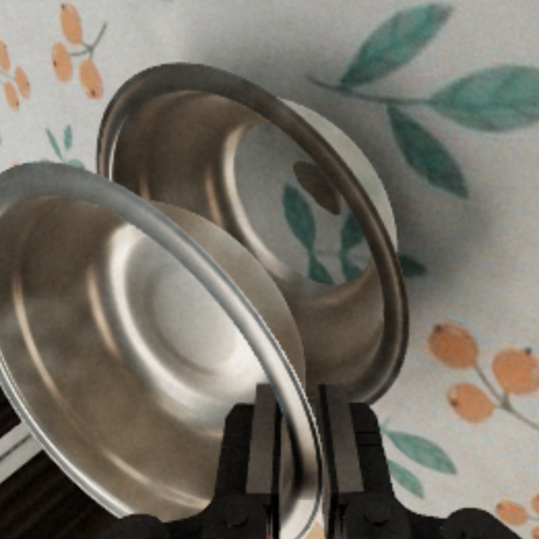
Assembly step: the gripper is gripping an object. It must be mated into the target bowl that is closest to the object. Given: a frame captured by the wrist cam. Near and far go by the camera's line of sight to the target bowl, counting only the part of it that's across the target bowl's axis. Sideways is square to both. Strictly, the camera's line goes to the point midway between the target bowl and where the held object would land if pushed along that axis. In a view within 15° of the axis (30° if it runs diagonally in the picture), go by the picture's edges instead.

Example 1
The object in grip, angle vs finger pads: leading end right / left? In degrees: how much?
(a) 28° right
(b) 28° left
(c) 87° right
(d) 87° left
a
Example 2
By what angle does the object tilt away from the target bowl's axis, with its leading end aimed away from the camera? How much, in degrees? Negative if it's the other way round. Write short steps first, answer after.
If it were straight, the object would be seen about 62° from end-on
It's seen about 49° from end-on
Its back end leans 62 - 49 = 13° toward the camera, so its leading end points away from the camera
Answer: 13
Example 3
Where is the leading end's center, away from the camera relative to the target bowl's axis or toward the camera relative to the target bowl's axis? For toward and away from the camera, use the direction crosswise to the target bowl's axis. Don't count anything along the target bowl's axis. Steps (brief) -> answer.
Leading end at (196, 319), target bowl at (224, 262)
Gap along the axis ≈ 14.4 mm
Pushed straight in, it lands at (224, 296)
Its miss has a component of 20.5 px away from the camera
Scale that way ≈ 1.61 px/mm
Offset = 20.5 / 1.61 = 12.7 mm
Answer: Away
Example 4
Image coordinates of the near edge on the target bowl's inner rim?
(327, 174)
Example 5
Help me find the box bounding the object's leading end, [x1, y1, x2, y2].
[116, 218, 291, 406]
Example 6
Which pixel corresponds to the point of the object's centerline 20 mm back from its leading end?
(158, 350)
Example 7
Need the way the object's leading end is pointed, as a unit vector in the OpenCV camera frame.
[0.47, -0.33, 0.82]
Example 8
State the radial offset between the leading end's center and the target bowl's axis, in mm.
15.5 mm
